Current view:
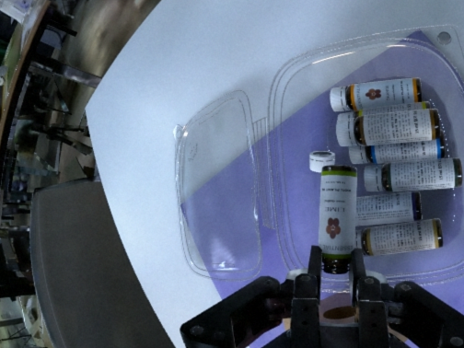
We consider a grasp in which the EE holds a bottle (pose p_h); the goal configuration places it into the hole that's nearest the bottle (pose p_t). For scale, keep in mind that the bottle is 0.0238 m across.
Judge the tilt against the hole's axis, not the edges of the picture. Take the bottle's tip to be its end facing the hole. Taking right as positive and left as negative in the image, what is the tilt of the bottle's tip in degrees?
-11°
